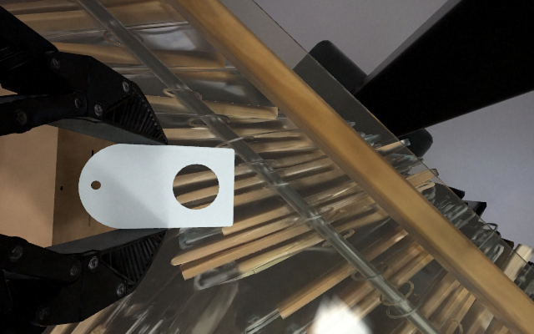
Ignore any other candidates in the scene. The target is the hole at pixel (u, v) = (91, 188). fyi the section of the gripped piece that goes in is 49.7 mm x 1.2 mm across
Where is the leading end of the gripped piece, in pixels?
(78, 184)
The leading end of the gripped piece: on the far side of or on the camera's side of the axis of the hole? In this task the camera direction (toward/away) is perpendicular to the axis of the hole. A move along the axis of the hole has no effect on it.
camera's side
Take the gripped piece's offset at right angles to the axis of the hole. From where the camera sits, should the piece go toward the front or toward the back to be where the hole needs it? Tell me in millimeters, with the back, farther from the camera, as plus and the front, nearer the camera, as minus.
+33 mm
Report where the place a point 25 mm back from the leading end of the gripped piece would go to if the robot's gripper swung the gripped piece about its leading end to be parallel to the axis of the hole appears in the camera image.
(124, 185)
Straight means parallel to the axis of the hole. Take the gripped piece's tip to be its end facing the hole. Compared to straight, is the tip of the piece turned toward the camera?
Yes
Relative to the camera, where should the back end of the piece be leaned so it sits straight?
Toward the camera
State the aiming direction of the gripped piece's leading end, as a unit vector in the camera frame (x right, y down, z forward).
[-0.96, -0.03, -0.29]
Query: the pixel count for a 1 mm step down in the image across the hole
1.5
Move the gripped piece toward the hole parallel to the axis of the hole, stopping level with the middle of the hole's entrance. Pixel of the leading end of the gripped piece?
(62, 184)
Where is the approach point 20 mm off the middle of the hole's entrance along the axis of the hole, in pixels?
(122, 188)
